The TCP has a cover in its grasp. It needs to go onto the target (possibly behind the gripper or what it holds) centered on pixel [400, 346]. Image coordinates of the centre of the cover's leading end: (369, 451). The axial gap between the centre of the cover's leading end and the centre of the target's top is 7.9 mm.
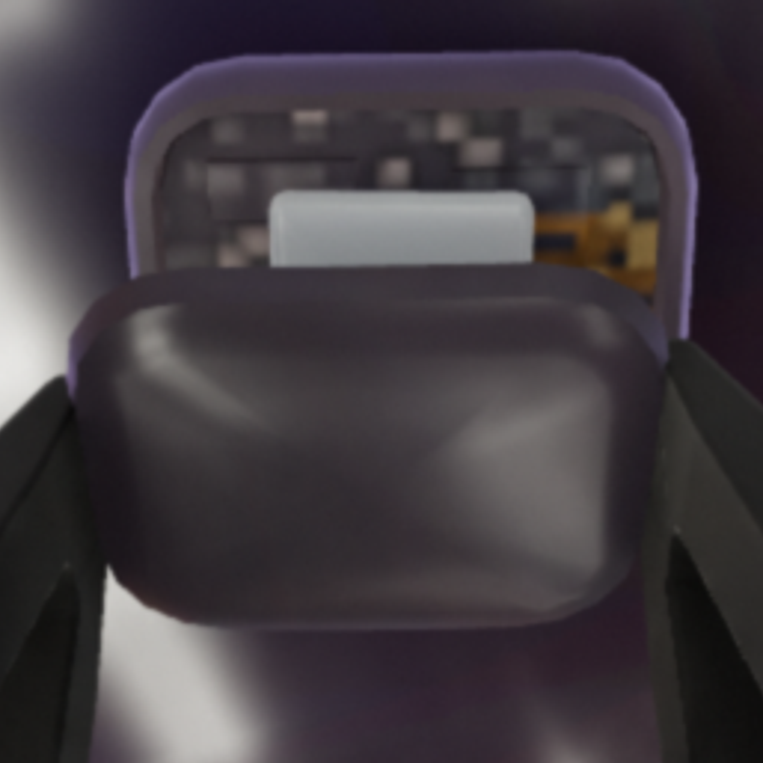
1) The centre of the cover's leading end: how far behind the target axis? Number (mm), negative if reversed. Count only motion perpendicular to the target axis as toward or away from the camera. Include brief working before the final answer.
Leading end at (369, 451), target at (400, 346)
Gap along the axis ≈ 7.9 mm
Pushed straight on, it lands at (371, 400)
Its miss has a component of 54.7 px away from the viewer
Scale that way ≈ 11.2 px/mm
Offset = 54.7 / 11.2 = 4.9 mm
So: 4.9
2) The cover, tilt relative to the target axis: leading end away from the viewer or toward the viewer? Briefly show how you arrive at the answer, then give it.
If it were straight, the cover would be seen about 31° from end-on
It's seen about 44° from end-on
Its back end leans 44 - 31 = 13° away from the viewer, so its leading end points toward the viewer
So: toward
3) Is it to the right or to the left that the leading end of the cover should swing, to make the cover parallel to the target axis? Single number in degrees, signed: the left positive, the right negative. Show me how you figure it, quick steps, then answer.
Leading end at (369, 451)
10 mm back along its center line: (368, 550)
If it were straight, that would be at (365, 526)
The difference has a component of 4.3 px to the right
At about 14.63 px/mm, that's 4.3 / 14.63 = 0.3 mm
Its back end leans asin(0.3 / 10) = 2° that way, so its leading end points to the left
So: -2
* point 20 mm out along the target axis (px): (398, 484)
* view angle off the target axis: 27°
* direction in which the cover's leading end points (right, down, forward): [0.03, -0.45, 0.89]
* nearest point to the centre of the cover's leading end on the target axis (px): (399, 395)
